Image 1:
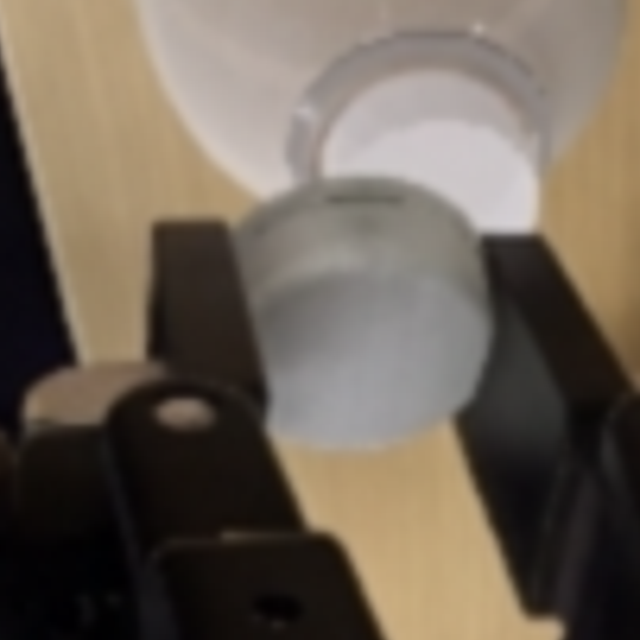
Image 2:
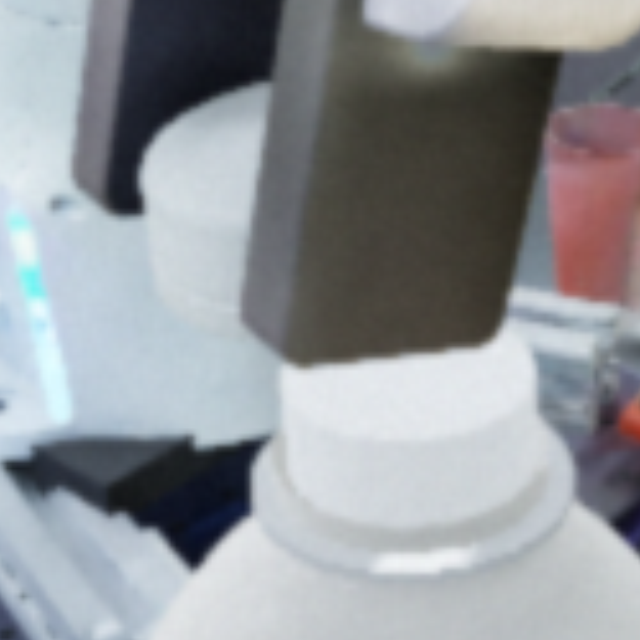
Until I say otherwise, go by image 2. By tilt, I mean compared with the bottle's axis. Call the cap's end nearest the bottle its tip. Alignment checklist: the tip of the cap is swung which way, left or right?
right
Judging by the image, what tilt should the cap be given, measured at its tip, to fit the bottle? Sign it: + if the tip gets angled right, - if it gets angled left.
-4°
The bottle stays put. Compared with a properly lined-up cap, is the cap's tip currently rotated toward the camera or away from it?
The tip is rotated 4° away from the camera.
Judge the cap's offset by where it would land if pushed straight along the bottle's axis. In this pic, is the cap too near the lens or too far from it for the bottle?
Too far
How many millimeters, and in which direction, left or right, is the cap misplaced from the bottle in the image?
8 mm, left
